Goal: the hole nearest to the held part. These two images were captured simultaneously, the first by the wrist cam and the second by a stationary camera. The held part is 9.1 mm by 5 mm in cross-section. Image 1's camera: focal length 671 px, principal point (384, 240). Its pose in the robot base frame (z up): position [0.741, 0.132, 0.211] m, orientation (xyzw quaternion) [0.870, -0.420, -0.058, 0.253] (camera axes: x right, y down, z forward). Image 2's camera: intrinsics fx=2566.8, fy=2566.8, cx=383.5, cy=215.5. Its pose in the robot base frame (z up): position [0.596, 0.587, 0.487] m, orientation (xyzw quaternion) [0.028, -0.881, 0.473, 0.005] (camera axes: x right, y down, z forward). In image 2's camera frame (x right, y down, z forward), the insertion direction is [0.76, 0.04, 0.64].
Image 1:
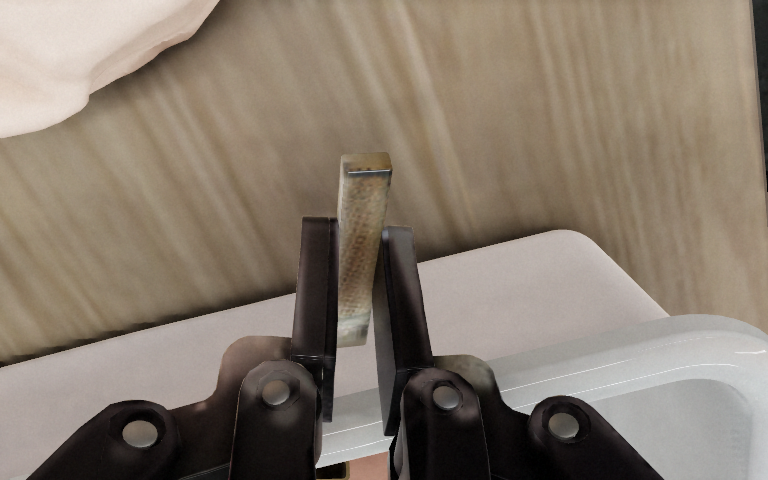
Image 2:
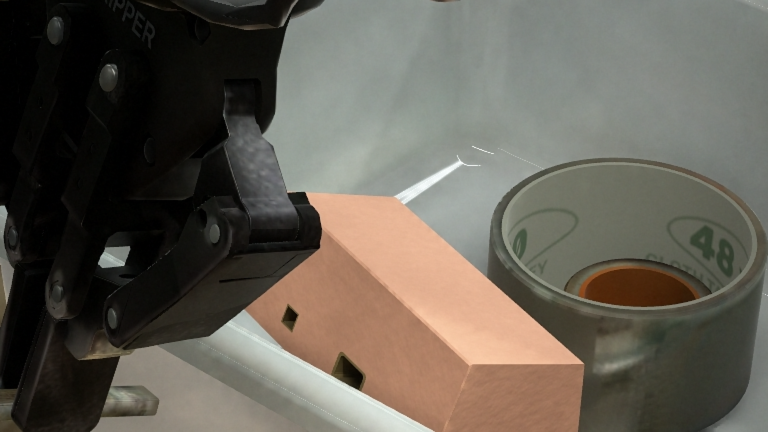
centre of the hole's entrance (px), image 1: (327, 467)
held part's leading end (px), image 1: (347, 339)
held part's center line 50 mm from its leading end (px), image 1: (362, 199)
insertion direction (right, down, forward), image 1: [-0.10, 0.64, 0.76]
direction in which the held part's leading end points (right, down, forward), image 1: [-0.10, 0.65, 0.75]
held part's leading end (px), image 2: (149, 400)
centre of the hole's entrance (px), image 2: (348, 376)
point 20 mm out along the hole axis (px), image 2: (290, 376)
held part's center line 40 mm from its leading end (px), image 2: (17, 404)
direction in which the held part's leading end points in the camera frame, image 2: [0.77, 0.02, 0.64]
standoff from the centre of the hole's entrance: 61.2 mm
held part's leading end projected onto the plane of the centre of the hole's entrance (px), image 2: (332, 397)
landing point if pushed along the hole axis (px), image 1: (335, 440)

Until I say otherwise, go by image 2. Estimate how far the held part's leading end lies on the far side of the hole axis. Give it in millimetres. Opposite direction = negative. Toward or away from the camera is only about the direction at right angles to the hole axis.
+6.9

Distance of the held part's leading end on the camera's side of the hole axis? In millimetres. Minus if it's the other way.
-6.9

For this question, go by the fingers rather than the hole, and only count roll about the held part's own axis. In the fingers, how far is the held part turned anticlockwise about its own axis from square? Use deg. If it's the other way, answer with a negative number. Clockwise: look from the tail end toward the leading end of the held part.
+9

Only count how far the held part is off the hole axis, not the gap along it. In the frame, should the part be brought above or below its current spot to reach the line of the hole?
Above

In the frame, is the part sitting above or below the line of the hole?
Below

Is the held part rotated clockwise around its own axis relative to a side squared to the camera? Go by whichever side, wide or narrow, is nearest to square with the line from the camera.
yes

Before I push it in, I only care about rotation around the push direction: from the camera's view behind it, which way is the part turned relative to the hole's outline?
Counterclockwise

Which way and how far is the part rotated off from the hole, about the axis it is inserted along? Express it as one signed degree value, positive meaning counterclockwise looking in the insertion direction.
+7°

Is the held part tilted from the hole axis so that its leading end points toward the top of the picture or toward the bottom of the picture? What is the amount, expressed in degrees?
up, 1°
